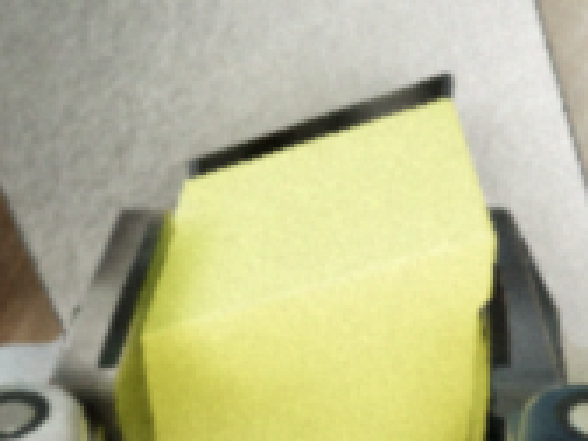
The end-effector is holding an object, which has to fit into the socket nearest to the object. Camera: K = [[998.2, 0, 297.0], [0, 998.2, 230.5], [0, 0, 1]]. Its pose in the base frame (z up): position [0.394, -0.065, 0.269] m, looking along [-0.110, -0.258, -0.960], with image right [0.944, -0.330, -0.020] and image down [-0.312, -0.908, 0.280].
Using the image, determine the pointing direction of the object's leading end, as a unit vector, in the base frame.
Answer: [0.07, 0.18, -0.98]
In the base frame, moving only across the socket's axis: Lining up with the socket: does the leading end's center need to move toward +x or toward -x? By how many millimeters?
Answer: 0.6 mm +x
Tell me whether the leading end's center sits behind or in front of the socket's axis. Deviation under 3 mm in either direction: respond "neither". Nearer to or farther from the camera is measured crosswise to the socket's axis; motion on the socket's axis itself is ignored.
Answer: neither
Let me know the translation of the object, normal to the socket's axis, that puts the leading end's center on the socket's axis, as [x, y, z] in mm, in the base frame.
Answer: [0.6, 0.2, 0.0]
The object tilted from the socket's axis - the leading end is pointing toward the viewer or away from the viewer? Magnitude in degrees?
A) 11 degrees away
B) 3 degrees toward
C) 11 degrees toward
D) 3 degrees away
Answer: C
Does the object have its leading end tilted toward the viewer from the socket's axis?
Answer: Yes
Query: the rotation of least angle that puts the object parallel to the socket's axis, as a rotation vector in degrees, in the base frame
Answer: [-10, 4, 0]
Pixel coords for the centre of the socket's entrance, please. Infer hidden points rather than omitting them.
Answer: [319, 216]
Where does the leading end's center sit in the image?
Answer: [315, 228]
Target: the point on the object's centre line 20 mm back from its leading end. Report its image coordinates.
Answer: [313, 300]
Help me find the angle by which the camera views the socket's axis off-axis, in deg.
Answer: 15
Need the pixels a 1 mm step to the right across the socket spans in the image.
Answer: 6.7
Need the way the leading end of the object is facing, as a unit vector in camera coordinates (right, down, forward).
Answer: [0.03, -0.46, 0.89]
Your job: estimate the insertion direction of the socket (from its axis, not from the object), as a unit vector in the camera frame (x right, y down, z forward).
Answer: [0.02, -0.28, 0.96]
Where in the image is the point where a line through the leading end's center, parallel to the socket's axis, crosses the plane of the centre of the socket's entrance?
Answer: [315, 219]
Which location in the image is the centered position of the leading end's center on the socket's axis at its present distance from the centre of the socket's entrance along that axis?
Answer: [319, 226]
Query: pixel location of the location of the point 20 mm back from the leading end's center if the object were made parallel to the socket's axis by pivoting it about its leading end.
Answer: [315, 272]
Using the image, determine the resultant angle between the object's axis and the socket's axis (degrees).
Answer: 11
